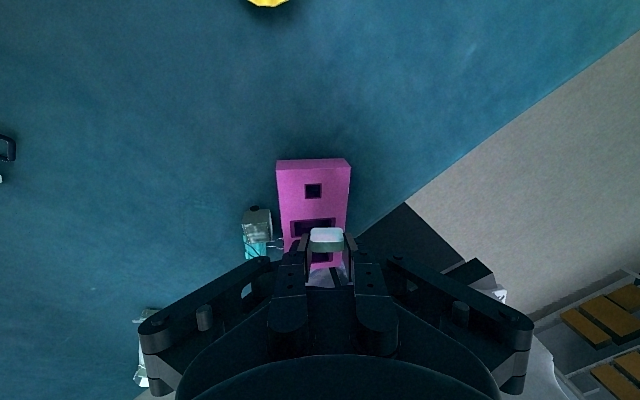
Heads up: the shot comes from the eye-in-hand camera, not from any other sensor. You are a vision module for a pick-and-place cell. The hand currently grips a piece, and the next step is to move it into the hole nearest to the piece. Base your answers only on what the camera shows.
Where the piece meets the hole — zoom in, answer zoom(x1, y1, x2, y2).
zoom(280, 160, 400, 280)
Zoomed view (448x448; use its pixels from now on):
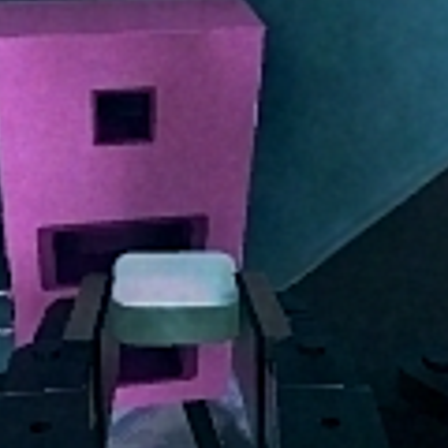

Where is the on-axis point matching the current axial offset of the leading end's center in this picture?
(127, 273)

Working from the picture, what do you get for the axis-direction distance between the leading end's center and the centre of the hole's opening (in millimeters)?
7.7 mm

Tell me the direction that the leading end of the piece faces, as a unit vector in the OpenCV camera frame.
[0.03, -0.33, 0.94]

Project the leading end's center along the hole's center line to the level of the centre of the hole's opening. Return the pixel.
(168, 250)

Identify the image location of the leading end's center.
(174, 271)

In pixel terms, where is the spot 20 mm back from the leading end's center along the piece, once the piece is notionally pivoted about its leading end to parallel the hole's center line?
(192, 333)

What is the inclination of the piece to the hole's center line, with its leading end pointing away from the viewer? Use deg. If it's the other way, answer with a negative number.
13

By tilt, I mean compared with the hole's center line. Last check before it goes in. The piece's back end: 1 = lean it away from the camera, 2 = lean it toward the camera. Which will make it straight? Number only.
1

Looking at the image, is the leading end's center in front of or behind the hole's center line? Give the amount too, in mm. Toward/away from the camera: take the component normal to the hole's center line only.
behind, 2.6 mm

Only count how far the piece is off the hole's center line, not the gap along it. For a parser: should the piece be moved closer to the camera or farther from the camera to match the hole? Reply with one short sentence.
It should be moved closer to the camera.

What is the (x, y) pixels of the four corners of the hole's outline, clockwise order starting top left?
(52, 231), (193, 220), (190, 272), (55, 284)

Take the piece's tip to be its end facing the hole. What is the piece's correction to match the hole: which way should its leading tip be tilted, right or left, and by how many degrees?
Left, 8 degrees

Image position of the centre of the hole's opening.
(123, 252)
